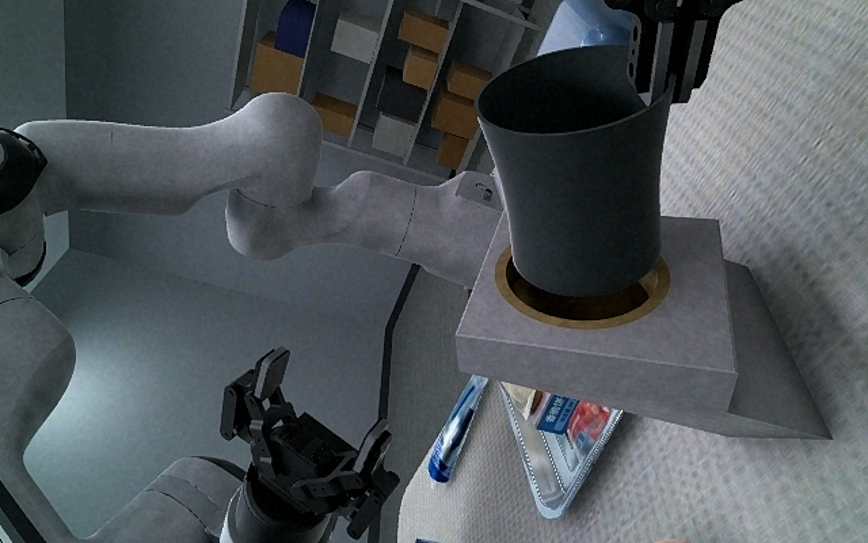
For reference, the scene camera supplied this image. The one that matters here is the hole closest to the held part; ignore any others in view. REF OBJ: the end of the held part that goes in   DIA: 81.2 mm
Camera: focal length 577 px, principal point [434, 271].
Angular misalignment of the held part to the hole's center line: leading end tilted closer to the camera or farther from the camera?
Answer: Farther
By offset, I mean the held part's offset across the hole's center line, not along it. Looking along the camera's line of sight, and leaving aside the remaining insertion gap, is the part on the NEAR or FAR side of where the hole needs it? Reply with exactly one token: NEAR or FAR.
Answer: FAR
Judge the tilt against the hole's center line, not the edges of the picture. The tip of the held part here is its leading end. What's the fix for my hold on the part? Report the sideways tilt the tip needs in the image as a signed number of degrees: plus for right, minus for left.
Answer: -6.3°
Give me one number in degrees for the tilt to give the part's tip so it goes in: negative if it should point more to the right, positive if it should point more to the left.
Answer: +6.3°
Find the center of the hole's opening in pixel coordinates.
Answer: [579, 270]
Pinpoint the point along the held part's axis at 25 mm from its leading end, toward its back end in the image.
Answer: [581, 212]
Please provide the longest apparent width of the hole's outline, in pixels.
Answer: 152
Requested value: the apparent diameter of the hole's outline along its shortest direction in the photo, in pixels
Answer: 90
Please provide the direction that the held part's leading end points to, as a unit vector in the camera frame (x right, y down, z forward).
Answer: [0.23, 0.74, 0.63]
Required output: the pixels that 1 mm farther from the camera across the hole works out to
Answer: 1.1
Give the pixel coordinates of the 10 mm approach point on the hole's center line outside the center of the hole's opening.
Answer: [580, 256]
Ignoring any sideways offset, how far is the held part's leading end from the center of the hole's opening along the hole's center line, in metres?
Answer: 0.0081 m
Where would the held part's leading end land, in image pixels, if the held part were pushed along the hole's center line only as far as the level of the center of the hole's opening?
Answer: [584, 260]
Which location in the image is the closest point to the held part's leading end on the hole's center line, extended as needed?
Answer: [580, 259]
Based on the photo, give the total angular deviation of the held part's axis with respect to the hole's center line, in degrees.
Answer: 7.6
